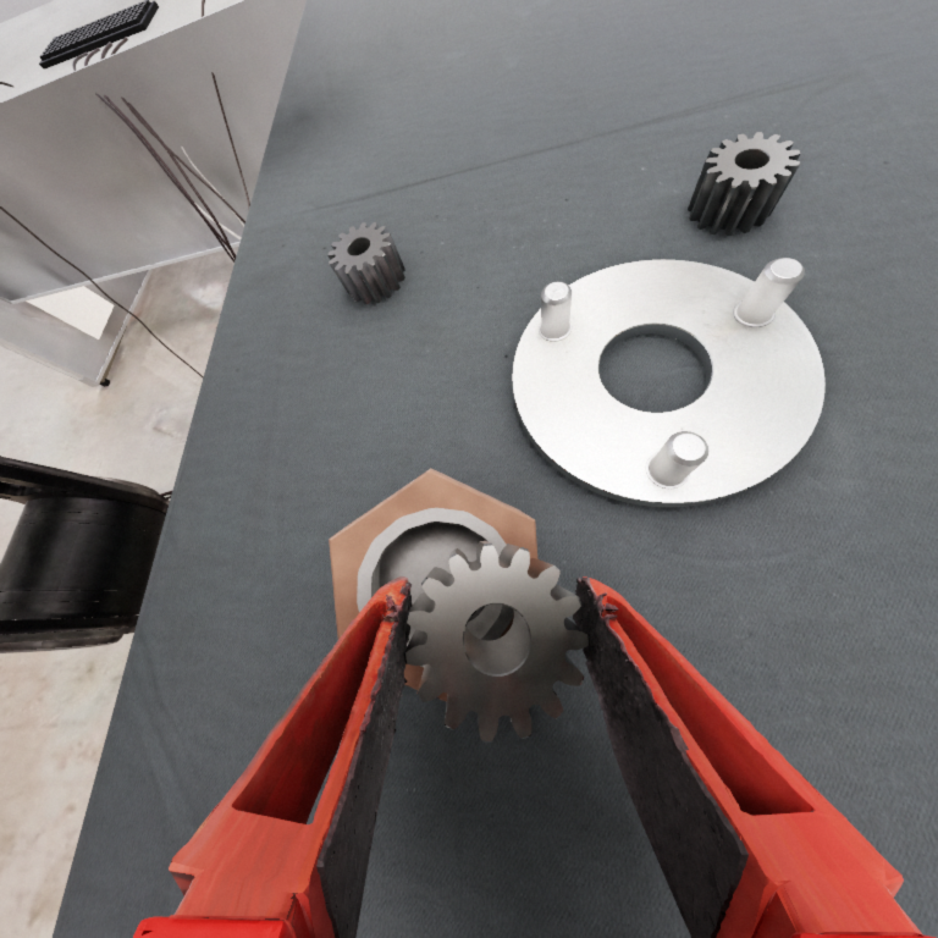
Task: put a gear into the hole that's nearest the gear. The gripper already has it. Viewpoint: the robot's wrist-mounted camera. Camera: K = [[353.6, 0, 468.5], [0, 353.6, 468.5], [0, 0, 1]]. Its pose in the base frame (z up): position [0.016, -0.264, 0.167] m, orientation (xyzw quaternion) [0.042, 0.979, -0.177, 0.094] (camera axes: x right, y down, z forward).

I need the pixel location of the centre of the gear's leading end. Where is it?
[488, 613]
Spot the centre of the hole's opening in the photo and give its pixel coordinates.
[439, 588]
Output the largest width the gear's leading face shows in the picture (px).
150
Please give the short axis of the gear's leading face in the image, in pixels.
141
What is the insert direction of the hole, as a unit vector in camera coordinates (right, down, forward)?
[-0.09, -0.03, 1.00]
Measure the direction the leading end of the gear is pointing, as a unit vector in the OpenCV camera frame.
[-0.02, 0.18, 0.98]
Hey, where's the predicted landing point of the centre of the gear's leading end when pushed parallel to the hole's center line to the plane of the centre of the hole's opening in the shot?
[484, 601]
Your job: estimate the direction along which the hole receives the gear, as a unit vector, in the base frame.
[0.25, -0.38, -0.89]
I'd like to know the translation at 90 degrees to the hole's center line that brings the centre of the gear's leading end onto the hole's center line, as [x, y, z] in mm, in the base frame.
[13.4, -4.5, 5.8]
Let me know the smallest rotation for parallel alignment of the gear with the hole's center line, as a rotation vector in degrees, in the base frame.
[-12, -4, -2]
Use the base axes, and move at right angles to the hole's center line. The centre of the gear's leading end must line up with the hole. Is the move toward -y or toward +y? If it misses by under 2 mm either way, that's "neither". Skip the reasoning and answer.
-y
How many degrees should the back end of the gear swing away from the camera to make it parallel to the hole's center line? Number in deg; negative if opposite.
12
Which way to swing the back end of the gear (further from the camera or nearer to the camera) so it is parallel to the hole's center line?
Further
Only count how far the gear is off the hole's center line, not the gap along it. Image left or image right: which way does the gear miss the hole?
Image right
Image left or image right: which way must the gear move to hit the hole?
Image left
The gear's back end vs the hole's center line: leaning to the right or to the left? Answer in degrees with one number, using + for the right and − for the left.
-2
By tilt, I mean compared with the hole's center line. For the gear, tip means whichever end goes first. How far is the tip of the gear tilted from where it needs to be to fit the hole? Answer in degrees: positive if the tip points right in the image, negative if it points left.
+2°
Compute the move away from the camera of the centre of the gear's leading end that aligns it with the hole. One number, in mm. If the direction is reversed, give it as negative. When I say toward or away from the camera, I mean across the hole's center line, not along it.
-7.2
